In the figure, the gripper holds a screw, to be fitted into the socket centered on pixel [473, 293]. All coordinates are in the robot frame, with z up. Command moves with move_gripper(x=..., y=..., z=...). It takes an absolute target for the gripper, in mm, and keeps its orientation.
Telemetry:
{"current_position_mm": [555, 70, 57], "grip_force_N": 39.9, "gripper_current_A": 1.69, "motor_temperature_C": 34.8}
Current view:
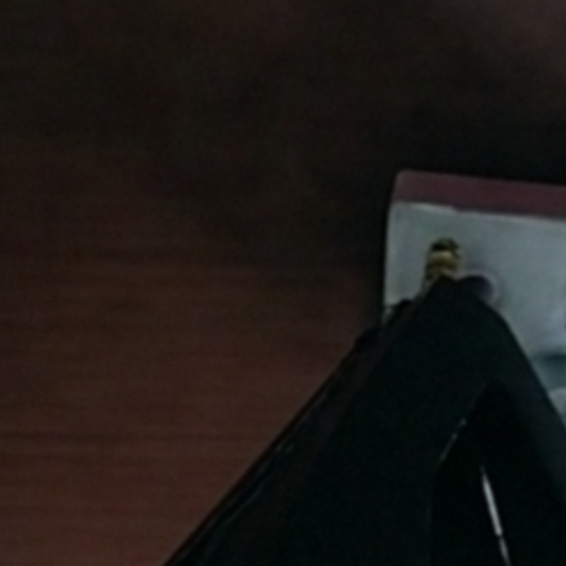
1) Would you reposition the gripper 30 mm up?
move_gripper(x=555, y=70, z=87)
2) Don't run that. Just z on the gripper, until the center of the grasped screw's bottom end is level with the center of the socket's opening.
move_gripper(x=555, y=70, z=56)
